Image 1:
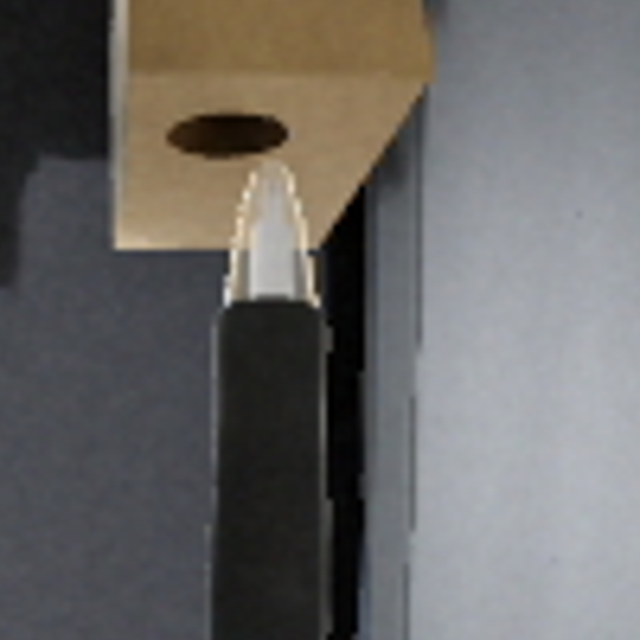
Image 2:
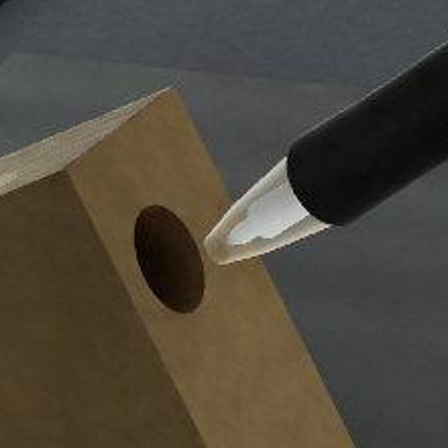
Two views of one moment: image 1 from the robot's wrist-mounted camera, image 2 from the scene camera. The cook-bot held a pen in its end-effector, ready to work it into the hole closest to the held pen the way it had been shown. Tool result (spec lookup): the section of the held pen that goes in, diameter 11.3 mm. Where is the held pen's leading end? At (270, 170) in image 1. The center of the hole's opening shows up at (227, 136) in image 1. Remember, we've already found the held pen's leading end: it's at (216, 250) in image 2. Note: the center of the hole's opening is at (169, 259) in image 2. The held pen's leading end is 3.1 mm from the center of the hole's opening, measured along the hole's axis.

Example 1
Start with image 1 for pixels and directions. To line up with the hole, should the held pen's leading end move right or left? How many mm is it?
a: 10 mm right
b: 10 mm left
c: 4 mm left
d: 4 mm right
c
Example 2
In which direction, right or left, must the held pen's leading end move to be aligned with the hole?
left
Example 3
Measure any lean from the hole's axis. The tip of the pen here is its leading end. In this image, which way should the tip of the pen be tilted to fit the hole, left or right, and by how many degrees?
Left, 2 degrees
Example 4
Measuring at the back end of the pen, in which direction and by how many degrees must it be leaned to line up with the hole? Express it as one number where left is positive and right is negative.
-2°
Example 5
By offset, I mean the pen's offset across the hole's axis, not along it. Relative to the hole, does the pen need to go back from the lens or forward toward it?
Forward toward the lens, 2 mm.
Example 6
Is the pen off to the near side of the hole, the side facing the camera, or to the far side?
far
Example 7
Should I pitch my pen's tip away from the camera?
No.
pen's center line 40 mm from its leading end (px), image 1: (269, 541)
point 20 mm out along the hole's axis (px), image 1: (234, 320)
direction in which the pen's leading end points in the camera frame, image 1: [0.03, -0.97, 0.25]
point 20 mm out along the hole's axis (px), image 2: (312, 202)
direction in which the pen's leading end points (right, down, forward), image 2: [-0.68, 0.42, 0.60]
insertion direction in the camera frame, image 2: [-0.79, 0.30, 0.53]
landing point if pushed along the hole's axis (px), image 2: (194, 258)
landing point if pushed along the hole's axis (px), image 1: (269, 143)
